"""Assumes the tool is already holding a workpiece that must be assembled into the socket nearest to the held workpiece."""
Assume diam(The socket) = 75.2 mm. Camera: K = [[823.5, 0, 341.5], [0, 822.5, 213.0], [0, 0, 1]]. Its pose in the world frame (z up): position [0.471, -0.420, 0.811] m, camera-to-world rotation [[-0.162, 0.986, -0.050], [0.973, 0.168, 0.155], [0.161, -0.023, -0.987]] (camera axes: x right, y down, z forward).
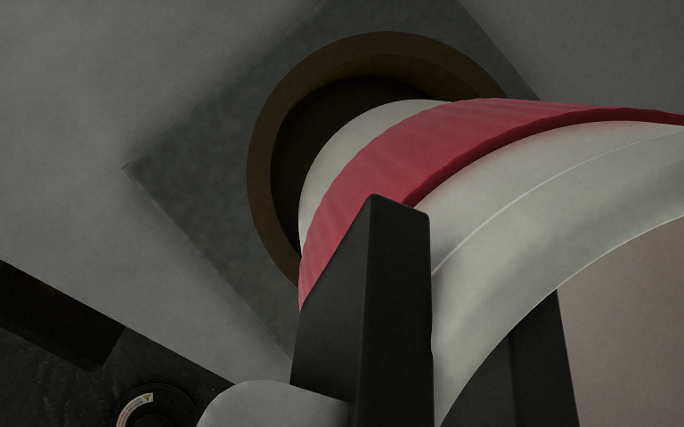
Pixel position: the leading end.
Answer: [414, 216]
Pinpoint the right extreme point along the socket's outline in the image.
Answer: [510, 177]
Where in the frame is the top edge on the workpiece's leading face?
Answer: [420, 98]
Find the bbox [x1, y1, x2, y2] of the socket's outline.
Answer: [270, 55, 510, 299]
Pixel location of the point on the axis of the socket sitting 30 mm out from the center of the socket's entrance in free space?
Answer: [417, 168]
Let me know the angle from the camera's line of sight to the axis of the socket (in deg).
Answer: 13
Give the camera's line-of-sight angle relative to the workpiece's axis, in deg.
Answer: 19
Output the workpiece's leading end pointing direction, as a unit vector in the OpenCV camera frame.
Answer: [-0.14, -0.22, 0.96]
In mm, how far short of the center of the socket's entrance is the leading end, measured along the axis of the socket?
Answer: Hard to tell when looking along the axis: probably 0 to 24 mm. A side view would help.
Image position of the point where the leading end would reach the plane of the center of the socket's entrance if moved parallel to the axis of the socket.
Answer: [402, 217]
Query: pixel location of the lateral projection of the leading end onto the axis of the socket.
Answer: [404, 173]
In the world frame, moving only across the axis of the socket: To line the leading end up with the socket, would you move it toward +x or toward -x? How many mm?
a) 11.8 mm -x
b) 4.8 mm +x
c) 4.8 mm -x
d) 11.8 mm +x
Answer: a
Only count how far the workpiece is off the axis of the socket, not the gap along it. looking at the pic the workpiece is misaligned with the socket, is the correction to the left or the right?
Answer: to the left
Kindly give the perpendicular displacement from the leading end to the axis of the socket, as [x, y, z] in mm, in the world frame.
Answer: [-11.8, -4.9, 0.0]
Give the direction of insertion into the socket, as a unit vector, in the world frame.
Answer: [0.00, 0.00, -1.00]
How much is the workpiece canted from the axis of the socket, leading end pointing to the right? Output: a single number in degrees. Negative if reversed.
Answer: 1
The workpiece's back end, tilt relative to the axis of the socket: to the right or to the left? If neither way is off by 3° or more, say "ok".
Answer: ok
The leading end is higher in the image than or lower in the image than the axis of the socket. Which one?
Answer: lower
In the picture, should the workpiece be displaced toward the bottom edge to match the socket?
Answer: No
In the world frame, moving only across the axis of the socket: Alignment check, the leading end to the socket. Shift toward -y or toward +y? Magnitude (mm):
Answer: 4.9 mm -y
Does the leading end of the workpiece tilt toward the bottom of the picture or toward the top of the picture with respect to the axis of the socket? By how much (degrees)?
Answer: 14° up
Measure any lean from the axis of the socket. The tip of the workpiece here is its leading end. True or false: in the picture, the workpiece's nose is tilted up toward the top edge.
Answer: True
